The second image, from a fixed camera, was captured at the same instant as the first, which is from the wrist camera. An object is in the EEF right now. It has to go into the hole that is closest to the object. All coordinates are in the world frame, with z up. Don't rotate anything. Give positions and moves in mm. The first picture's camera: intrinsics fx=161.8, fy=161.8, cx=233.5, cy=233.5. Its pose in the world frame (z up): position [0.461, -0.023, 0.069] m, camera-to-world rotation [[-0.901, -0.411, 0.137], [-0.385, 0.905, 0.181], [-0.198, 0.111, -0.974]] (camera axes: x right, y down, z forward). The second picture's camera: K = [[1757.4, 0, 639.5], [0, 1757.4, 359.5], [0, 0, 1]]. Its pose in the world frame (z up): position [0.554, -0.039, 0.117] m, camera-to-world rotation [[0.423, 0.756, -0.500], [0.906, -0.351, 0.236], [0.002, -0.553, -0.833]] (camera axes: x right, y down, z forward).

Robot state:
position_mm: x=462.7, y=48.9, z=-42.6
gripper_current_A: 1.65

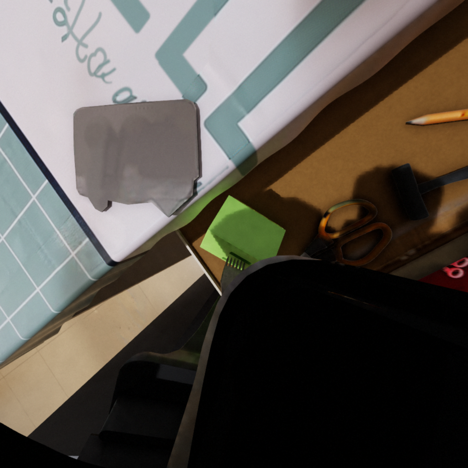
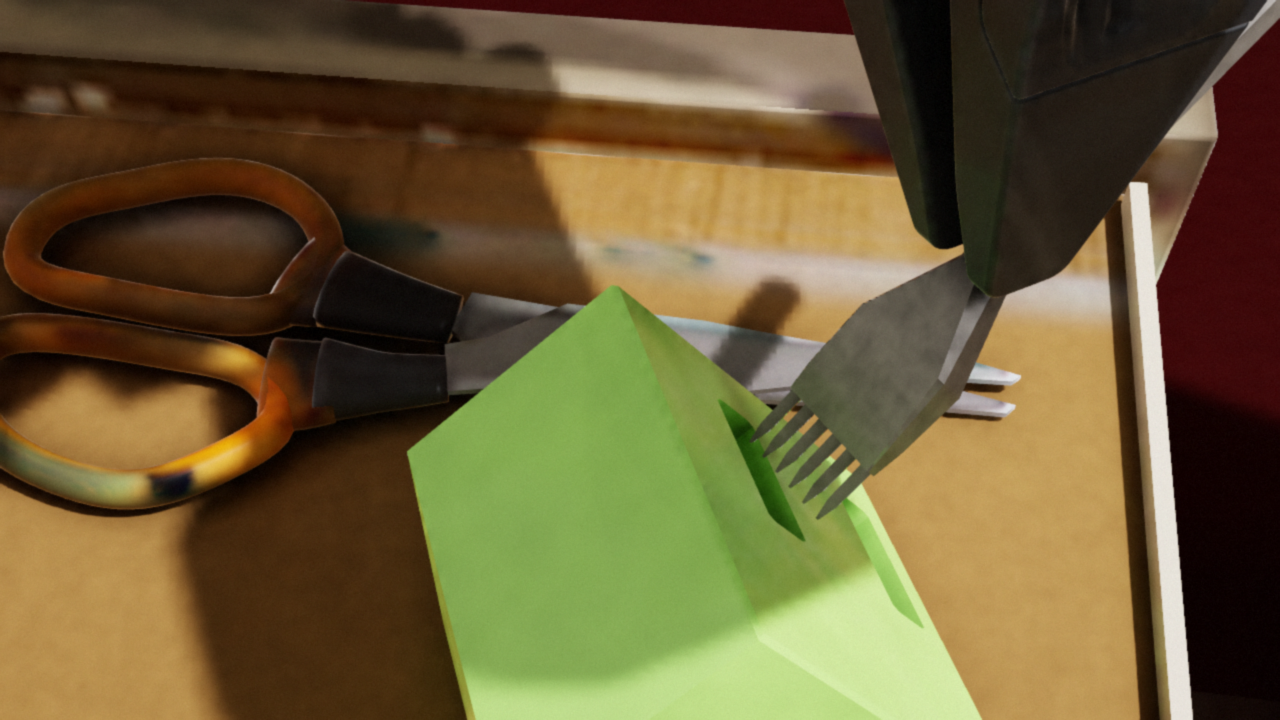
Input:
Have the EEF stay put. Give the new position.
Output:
x=462.7, y=48.9, z=-42.6
